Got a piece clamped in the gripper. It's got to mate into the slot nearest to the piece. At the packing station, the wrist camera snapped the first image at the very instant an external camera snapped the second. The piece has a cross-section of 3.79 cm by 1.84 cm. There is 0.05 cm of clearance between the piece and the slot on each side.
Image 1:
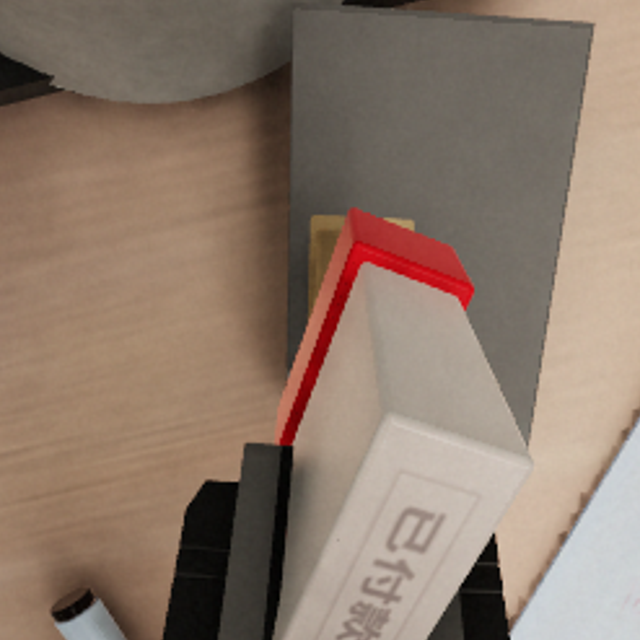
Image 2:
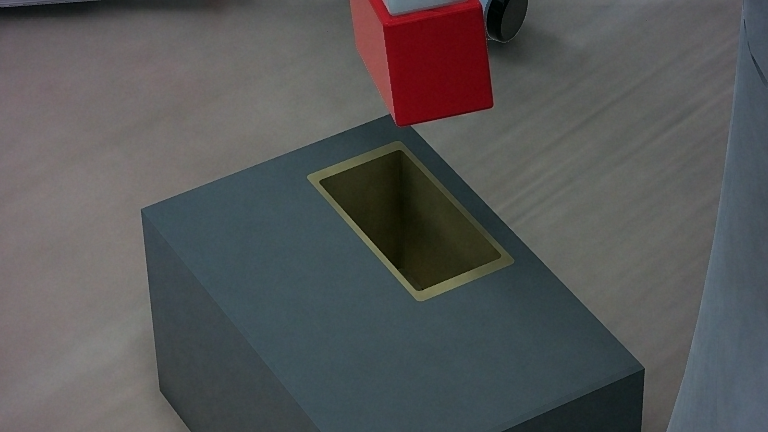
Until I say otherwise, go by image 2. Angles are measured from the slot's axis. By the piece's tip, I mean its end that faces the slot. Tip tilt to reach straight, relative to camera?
13° away from the camera.
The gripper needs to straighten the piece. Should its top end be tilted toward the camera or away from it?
toward
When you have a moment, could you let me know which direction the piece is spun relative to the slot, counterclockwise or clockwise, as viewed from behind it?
Clockwise
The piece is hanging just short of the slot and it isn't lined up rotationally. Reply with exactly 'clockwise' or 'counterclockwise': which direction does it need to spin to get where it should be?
counterclockwise
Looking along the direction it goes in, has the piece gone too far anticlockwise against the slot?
No
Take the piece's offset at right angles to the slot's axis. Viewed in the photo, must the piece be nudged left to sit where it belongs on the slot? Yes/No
Yes
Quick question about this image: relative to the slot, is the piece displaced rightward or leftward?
It's displaced rightward.
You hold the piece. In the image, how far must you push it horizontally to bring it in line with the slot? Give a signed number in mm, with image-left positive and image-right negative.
+3.3 mm
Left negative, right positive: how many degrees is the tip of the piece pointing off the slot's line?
6°
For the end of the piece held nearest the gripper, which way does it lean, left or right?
left
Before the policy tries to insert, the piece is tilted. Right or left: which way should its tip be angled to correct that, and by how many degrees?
Left, 6 degrees
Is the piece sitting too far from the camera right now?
No
